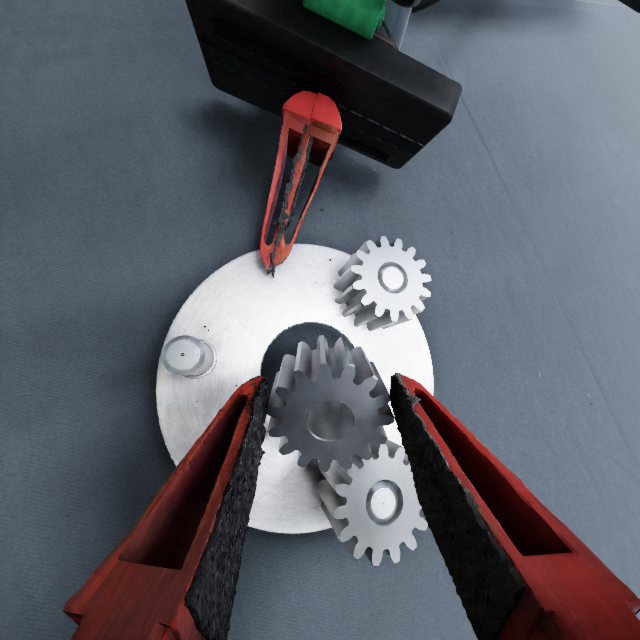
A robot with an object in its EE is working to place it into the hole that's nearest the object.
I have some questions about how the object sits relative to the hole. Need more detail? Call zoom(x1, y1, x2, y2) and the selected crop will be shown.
zoom(220, 280, 410, 470)
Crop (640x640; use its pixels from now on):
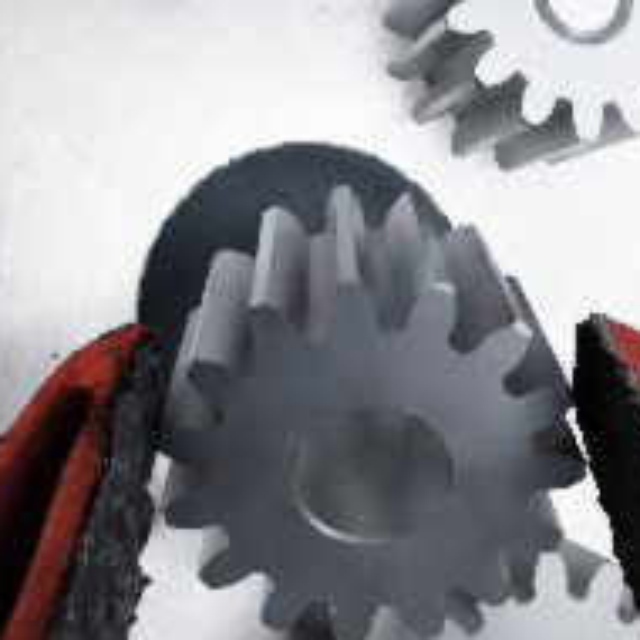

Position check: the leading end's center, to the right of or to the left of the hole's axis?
Right

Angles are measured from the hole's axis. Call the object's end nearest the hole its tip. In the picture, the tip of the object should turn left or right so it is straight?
left

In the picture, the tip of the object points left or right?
right

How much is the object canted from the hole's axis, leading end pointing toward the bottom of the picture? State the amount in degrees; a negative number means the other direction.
-27.8

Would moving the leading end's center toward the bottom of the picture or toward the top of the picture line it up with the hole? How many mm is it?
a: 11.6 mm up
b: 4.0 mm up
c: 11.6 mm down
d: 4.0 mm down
b
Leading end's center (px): (358, 345)
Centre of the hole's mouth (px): (314, 313)
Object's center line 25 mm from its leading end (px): (371, 474)
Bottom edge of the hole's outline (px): (313, 498)
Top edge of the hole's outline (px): (315, 142)
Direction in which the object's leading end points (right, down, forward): [-0.03, -0.28, 0.96]
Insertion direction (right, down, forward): [-0.25, 0.20, 0.95]
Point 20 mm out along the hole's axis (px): (351, 312)

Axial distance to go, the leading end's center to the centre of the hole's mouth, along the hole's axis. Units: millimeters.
Unclear when looking along the axis: probably 12 to 26 mm. A side view would help.
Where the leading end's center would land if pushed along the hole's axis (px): (321, 341)
